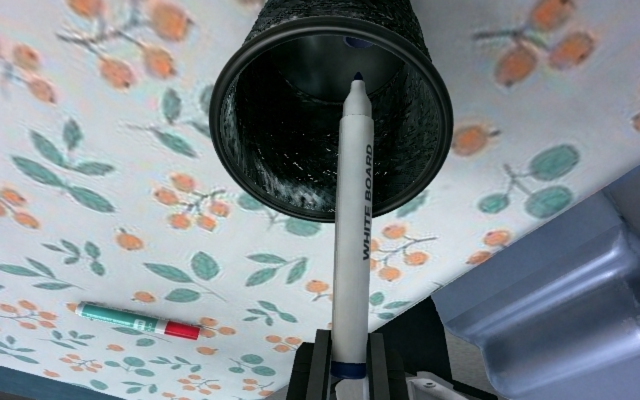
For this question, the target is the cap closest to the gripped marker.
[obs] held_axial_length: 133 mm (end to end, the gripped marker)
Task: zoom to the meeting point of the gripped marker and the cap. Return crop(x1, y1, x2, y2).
crop(290, 10, 440, 160)
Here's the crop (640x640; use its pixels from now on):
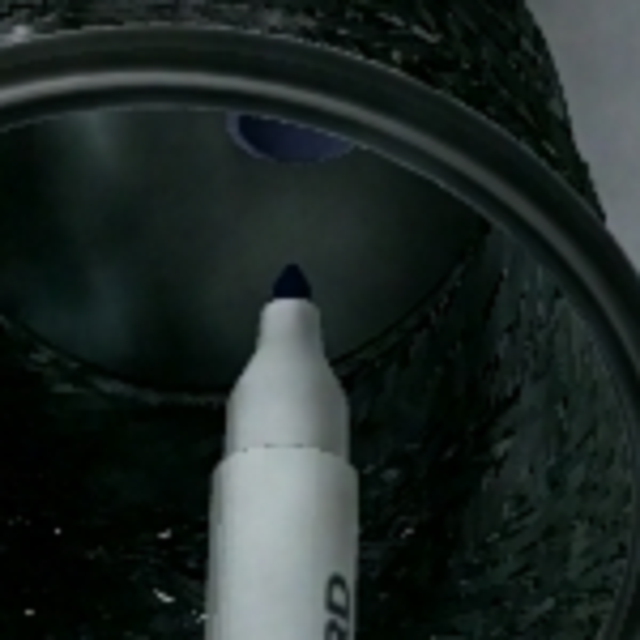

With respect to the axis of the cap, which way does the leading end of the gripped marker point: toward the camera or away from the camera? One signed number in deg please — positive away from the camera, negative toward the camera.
+3

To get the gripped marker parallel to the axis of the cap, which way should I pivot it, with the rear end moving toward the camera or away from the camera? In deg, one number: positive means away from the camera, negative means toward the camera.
+3

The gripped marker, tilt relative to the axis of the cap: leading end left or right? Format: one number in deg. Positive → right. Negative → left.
0

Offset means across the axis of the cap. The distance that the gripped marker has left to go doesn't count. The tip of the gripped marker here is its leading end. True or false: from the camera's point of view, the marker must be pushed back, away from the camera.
False

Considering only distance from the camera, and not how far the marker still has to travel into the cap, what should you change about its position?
Move it closer to the camera

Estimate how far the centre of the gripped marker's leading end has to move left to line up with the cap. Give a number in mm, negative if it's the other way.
-0.1

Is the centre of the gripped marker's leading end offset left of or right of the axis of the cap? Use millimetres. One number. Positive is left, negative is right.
+0.1

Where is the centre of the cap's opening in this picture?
[298, 122]

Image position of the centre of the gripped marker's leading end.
[292, 267]

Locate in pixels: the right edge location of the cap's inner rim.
[359, 121]

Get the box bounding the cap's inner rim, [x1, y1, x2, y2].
[237, 82, 359, 158]

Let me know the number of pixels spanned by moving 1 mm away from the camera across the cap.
5.7

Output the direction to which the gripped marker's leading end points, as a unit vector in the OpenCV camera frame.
[0.06, -0.96, 0.28]

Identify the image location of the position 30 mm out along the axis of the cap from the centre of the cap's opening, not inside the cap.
[289, 367]

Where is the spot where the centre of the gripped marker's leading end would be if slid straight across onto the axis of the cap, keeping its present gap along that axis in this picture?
[293, 253]

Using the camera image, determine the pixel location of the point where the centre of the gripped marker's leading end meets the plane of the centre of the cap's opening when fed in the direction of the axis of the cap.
[296, 137]
